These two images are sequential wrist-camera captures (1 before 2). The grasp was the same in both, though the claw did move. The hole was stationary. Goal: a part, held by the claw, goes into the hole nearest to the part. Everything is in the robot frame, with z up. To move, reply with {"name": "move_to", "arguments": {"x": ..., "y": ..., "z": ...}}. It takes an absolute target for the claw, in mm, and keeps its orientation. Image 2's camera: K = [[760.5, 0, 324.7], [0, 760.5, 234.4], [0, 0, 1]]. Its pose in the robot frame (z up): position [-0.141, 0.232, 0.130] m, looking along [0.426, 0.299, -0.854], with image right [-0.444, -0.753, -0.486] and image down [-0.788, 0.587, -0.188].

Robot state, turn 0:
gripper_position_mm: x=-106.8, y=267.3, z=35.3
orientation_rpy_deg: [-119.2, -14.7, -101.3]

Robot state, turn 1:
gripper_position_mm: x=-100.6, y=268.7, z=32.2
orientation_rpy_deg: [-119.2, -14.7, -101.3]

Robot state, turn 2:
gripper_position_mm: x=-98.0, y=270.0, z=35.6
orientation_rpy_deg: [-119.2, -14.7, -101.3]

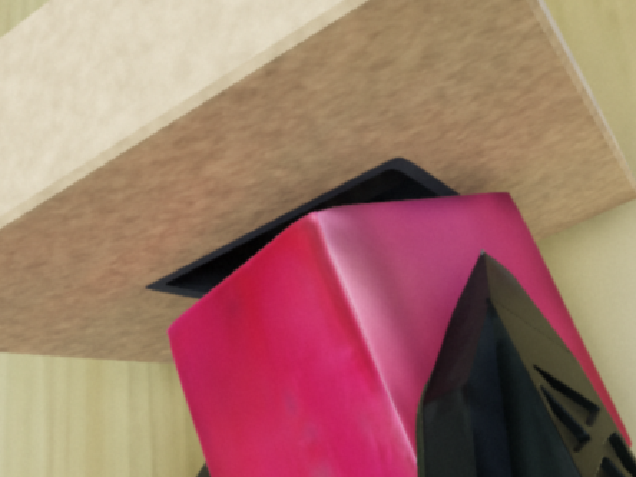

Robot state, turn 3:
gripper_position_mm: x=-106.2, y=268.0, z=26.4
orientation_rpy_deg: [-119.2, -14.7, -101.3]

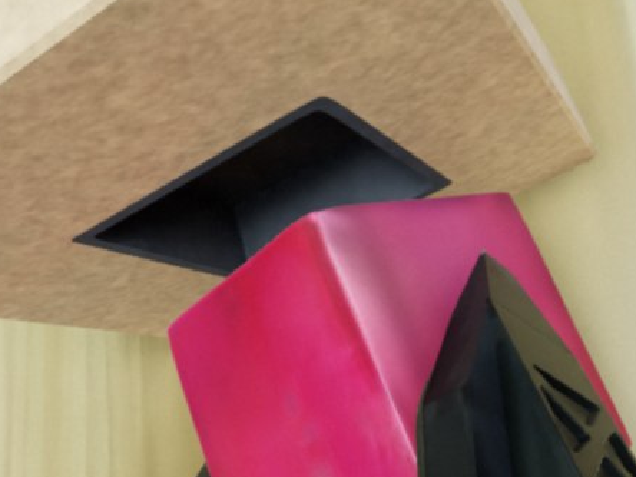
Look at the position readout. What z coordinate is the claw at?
26.4 mm
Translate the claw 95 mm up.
{"name": "move_to", "arguments": {"x": -106.2, "y": 268.0, "z": 121.4}}
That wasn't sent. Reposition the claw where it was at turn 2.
{"name": "move_to", "arguments": {"x": -98.0, "y": 270.0, "z": 35.6}}
